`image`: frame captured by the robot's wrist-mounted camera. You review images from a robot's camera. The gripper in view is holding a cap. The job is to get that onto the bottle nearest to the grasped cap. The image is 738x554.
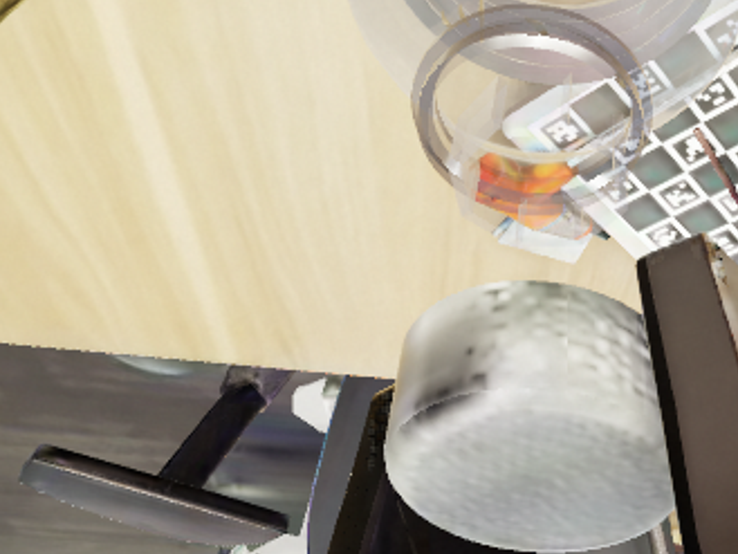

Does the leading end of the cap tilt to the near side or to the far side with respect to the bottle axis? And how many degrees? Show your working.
Leading end at (540,376)
10 mm back along its center line: (533,471)
If it were straight, that would be at (532,475)
The difference has a component of 4.0 px to the near side
At about 5.44 px/mm, that's 4.0 / 5.44 = 0.7 mm
Its back end leans asin(0.7 / 10) = 4° that way, so its leading end points to the far side
Answer: 4 deg to the far side
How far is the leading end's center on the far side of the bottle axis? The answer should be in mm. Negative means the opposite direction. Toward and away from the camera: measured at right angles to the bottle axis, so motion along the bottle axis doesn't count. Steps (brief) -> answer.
Leading end at (540,376), bottle at (540,187)
Gap along the axis ≈ 23.4 mm
Pushed straight on, it lands at (553,206)
Its miss has a component of 17.9 px to the far side
Scale that way ≈ 6.28 px/mm
Offset = 17.9 / 6.28 = 2.9 mm
Answer: +2.9
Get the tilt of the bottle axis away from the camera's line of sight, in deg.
42
